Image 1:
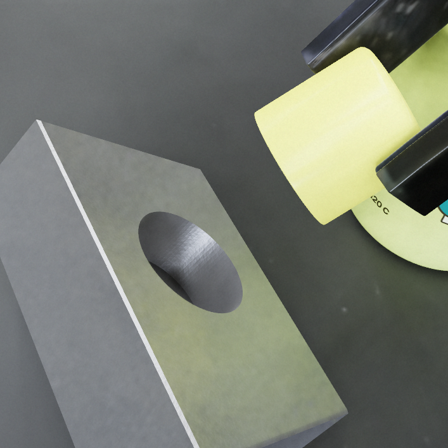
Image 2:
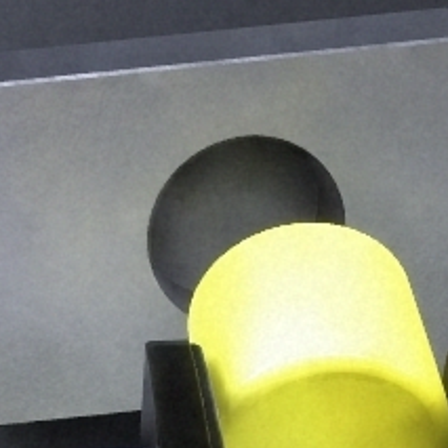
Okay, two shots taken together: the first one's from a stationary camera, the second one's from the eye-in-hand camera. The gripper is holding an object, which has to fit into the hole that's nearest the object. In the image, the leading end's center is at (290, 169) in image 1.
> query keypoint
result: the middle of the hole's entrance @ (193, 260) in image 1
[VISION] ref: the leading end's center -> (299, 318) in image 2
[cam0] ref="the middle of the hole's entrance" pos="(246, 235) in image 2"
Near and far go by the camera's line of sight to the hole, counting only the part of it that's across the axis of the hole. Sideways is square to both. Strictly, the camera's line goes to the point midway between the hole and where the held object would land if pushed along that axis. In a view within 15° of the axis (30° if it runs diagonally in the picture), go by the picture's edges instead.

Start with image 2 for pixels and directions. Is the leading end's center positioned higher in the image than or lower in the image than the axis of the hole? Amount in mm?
1.6 mm lower

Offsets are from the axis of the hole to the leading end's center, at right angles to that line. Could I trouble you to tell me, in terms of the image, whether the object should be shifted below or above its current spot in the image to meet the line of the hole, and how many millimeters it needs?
Above, 1.6 mm

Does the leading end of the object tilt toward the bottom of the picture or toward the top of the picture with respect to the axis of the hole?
Up

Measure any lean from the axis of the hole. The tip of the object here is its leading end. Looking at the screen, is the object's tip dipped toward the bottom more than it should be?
No

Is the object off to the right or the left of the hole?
It's off to the right.

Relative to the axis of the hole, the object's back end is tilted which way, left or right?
Left

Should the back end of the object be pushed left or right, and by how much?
Right, 5°
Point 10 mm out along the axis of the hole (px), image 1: (219, 235)
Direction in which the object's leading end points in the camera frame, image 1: [-0.85, 0.51, 0.11]
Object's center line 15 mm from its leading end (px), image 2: (313, 384)
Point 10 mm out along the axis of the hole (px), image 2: (259, 254)
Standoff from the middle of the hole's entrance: 34.3 mm
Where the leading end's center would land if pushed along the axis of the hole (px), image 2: (249, 245)
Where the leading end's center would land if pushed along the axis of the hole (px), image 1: (197, 259)
